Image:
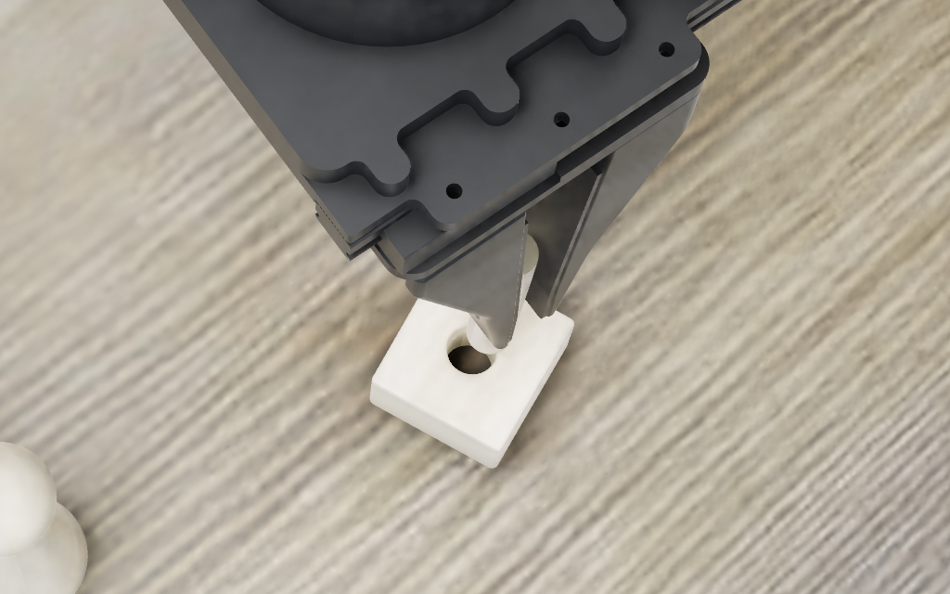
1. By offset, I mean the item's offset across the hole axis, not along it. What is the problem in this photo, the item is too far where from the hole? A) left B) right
B
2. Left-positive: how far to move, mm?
2.4 mm
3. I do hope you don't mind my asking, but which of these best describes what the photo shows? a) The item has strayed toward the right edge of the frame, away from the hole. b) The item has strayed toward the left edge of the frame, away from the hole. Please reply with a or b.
a
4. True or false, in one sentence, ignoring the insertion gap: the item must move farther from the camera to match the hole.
False, it must not move farther from the camera.
